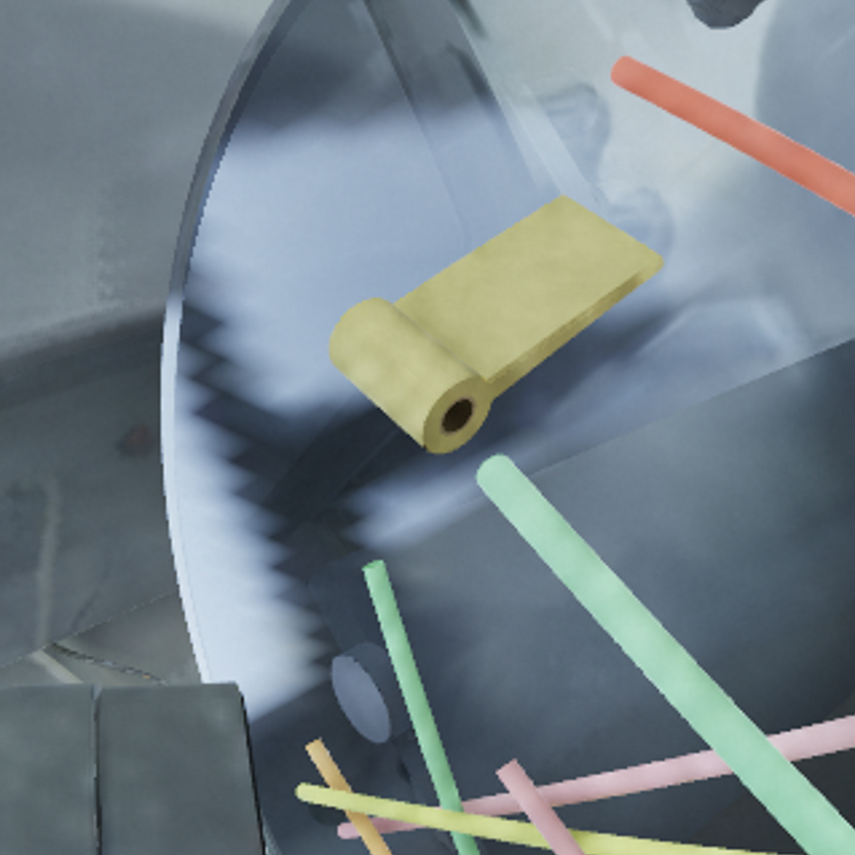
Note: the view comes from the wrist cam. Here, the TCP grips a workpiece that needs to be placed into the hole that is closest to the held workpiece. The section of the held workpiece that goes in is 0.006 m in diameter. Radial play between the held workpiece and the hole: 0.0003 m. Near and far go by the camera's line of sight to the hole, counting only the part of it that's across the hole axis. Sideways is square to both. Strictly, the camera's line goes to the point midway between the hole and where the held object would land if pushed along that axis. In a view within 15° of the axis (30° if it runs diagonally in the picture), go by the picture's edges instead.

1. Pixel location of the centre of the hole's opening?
[457, 416]

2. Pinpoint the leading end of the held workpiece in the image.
[492, 470]

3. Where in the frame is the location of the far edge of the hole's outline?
[466, 423]

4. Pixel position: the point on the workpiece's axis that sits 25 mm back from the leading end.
[590, 579]

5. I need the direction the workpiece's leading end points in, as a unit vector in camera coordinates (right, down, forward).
[-0.62, -0.61, 0.49]

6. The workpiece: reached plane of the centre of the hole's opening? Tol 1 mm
No

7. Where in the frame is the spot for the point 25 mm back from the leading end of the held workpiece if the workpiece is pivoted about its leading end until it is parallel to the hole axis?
[609, 571]

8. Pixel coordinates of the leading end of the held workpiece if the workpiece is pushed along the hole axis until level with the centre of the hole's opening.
[420, 407]

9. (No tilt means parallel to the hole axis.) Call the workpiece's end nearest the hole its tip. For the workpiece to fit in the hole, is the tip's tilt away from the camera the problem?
Yes

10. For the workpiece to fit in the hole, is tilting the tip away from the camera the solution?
No

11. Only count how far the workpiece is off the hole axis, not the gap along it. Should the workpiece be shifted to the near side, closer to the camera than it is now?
No

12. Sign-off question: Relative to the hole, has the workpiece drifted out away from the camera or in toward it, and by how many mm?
In toward the camera, 9.8 mm

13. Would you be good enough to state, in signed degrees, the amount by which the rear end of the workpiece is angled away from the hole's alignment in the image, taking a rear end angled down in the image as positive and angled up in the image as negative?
+6°

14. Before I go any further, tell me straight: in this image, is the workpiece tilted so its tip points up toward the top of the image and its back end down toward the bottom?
Yes
